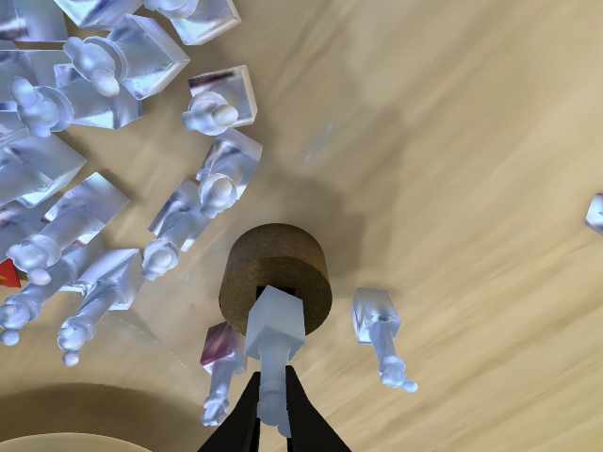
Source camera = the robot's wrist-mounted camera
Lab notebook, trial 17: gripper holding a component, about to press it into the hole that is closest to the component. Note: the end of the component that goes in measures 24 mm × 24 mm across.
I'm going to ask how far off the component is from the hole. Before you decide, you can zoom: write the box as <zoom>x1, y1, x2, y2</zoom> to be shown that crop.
<zoom>130, 220, 350, 440</zoom>
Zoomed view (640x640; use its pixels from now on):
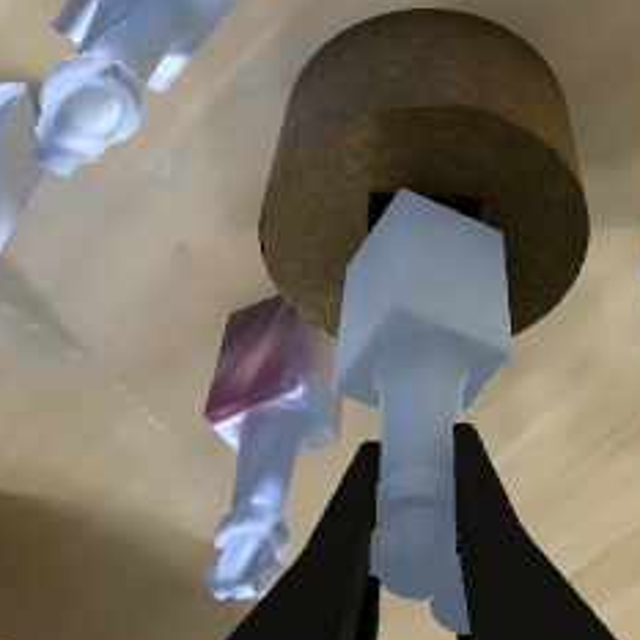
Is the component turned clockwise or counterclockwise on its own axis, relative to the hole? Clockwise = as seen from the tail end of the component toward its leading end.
clockwise
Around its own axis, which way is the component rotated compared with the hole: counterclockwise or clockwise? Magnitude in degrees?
25° clockwise
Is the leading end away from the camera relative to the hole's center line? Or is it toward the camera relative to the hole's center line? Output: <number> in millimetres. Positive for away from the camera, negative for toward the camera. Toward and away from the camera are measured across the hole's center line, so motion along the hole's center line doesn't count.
1.5
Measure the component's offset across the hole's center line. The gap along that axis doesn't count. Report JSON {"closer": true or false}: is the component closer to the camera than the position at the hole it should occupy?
{"closer": false}
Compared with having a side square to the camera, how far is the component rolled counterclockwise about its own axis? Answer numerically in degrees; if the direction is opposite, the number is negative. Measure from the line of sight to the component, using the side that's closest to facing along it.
-28
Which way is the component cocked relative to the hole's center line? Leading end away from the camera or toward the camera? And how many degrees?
1° away
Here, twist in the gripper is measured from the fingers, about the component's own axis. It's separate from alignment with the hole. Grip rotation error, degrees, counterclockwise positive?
-30°
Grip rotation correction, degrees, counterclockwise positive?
+30°
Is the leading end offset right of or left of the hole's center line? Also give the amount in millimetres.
0.2 mm left
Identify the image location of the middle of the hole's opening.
(426, 241)
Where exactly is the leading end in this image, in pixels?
(424, 248)
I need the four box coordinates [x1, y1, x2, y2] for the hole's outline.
[362, 190, 492, 289]
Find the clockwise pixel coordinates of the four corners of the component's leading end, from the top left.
(401, 184), (504, 231), (446, 308), (345, 266)
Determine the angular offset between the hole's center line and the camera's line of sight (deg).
41
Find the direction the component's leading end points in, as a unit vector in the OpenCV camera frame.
[-0.05, -0.46, 0.89]
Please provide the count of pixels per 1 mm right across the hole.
4.9
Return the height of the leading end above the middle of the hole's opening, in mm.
0.5
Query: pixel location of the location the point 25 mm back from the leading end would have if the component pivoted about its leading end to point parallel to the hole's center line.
(422, 341)
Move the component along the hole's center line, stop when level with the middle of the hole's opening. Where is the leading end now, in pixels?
(424, 247)
